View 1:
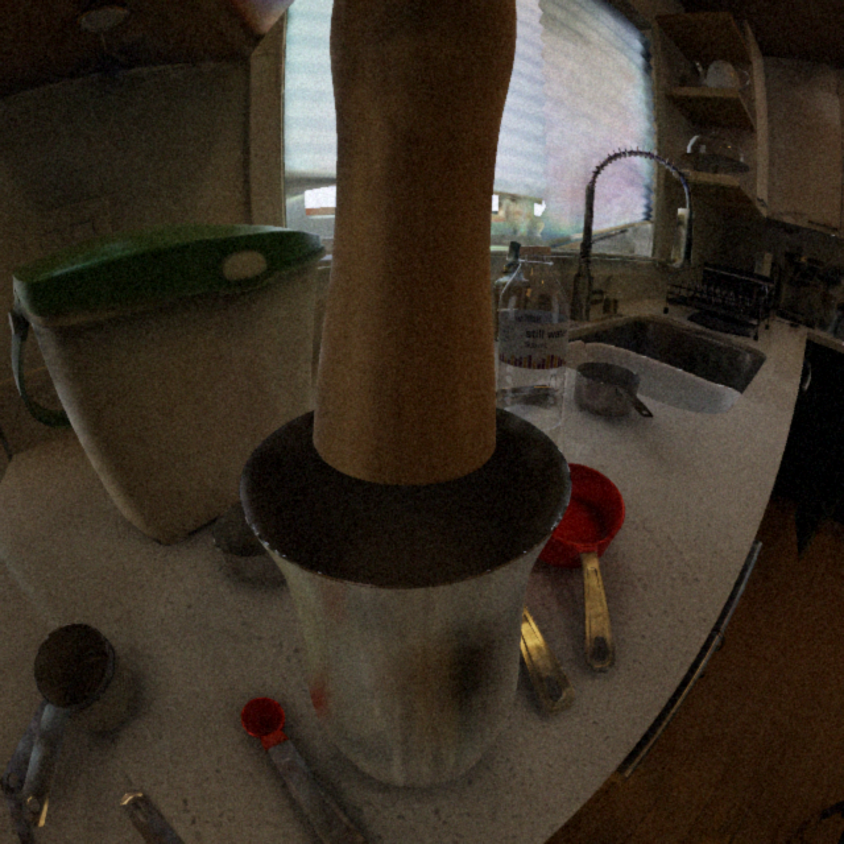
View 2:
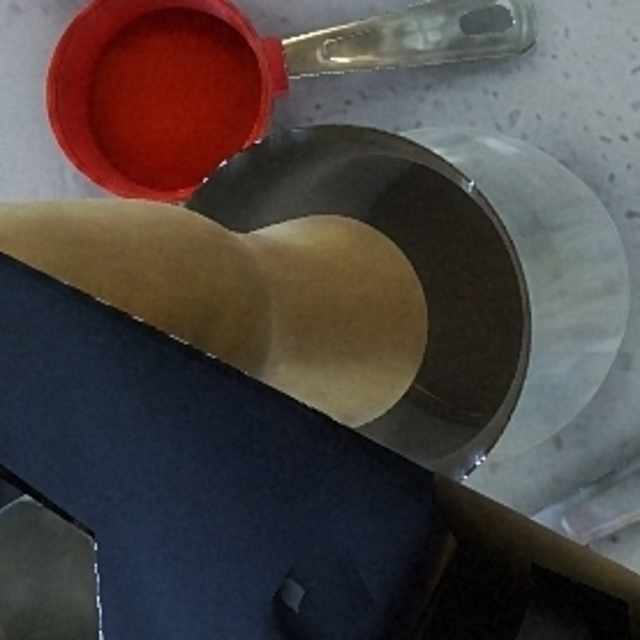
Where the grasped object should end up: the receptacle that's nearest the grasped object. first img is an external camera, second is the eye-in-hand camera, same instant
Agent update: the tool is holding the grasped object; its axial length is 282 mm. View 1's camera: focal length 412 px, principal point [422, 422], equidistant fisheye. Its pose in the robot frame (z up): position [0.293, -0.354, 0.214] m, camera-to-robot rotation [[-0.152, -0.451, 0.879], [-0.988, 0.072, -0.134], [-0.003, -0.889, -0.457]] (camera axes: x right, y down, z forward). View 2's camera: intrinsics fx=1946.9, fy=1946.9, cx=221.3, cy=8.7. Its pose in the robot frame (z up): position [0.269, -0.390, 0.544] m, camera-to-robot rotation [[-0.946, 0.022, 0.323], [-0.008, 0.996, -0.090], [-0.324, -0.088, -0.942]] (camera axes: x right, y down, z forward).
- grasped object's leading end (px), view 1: [404, 440]
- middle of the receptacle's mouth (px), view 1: [404, 461]
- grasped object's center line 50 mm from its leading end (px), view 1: [411, 217]
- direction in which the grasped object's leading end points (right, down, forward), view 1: [-0.04, 0.91, 0.41]
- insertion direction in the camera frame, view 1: [0.00, 0.89, 0.46]
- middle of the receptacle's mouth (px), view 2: [336, 320]
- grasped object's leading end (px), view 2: [327, 322]
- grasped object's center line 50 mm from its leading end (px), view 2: [237, 324]
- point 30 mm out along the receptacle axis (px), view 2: [293, 330]
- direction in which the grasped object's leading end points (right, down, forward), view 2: [0.37, 0.14, 0.92]
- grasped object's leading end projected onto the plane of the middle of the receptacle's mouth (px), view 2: [335, 320]
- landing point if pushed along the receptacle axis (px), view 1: [405, 461]
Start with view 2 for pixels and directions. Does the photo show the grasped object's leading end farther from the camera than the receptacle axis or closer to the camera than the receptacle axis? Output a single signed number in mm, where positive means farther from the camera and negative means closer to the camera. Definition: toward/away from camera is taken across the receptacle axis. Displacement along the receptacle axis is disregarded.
0
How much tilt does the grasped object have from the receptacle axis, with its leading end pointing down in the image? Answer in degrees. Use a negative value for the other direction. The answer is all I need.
+4
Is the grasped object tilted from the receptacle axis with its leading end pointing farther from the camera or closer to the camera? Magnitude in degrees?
closer, 2 deg
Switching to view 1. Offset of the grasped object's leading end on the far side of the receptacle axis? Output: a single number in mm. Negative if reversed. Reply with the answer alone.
0
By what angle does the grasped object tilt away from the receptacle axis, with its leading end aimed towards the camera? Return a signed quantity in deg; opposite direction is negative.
+3
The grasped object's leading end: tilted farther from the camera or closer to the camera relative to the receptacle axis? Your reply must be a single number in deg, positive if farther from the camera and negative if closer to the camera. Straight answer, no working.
-3
